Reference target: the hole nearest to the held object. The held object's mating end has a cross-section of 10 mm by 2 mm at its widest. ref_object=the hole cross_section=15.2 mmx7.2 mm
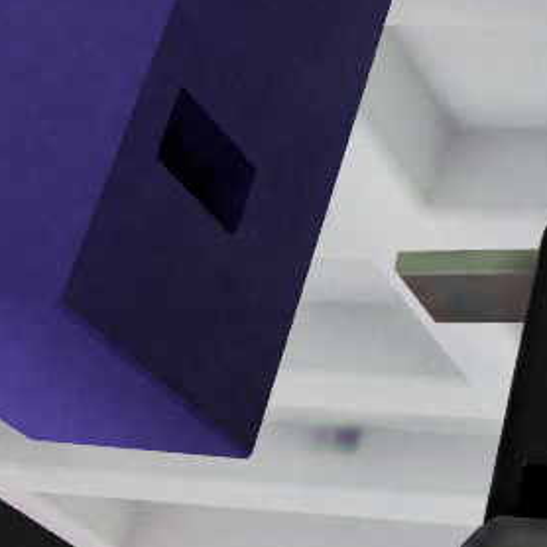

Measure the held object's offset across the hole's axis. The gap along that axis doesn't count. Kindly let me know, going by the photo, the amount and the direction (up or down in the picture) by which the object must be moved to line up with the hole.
Up, 10 mm
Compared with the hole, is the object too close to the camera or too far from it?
Too close
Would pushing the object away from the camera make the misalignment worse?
No
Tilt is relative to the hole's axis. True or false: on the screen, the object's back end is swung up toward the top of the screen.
True
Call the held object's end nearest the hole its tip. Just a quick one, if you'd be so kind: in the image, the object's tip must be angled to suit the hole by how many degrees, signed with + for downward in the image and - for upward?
-4°
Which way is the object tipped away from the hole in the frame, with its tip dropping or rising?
dropping
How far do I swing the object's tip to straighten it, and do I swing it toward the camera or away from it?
4°, away from the camera
